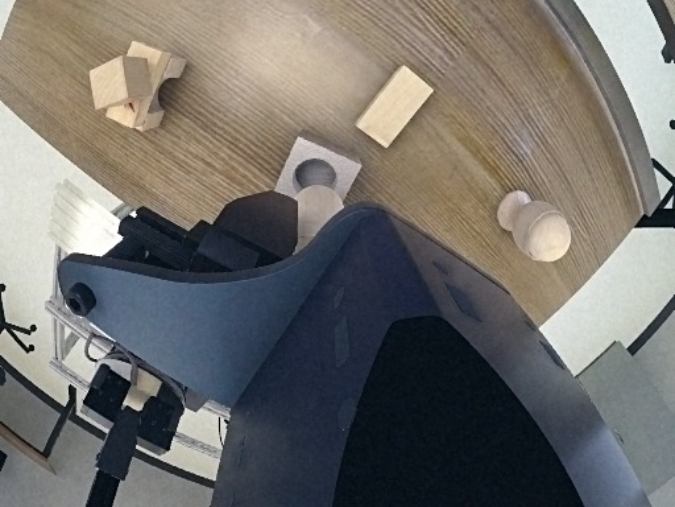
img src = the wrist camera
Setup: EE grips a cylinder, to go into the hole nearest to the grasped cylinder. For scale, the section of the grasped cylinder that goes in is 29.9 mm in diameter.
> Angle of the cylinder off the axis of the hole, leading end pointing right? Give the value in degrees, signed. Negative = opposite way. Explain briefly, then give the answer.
Leading end at (317, 211)
30 mm back along its center line: (317, 225)
If it were straight, that would be at (315, 234)
The difference has a component of 1.1 px right
At about 2.11 px/mm, that's 1.1 / 2.11 = 0.5 mm
Its back end leans asin(0.5 / 30) = 1° that way, so its leading end points left
Final answer: -1
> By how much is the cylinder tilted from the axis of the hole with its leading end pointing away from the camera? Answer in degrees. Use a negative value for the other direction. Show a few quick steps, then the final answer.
If it were straight, the cylinder would be seen about 22° from end-on
It's seen about 13° from end-on
Its back end leans 22 - 13 = 9° closer to the camera, so its leading end points farther from the camera
Final answer: +9
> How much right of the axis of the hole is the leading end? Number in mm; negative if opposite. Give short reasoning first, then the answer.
Leading end at (317, 211), hole at (314, 180)
Gap along the axis ≈ 40.7 mm
Pushed straight in, it lands at (318, 189)
Its miss has a component of 4.9 px right
Scale that way ≈ 1.46 px/mm
Offset = 4.9 / 1.46 = 3.4 mm
Final answer: +3.4
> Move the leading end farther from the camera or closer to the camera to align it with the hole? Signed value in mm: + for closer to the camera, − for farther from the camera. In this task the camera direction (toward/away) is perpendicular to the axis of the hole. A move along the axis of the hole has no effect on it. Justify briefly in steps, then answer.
Leading end at (317, 211), hole at (314, 180)
Gap along the axis ≈ 40.7 mm
Pushed straight in, it lands at (318, 189)
Its miss has a component of 8.7 px farther from the camera
Scale that way ≈ 1.39 px/mm
Offset = 8.7 / 1.39 = 6.3 mm
Final answer: +6.3
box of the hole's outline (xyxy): [292, 158, 337, 201]
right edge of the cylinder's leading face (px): (343, 213)
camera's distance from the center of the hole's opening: 20.8 cm
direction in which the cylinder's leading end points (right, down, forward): [-0.07, -0.36, 0.93]
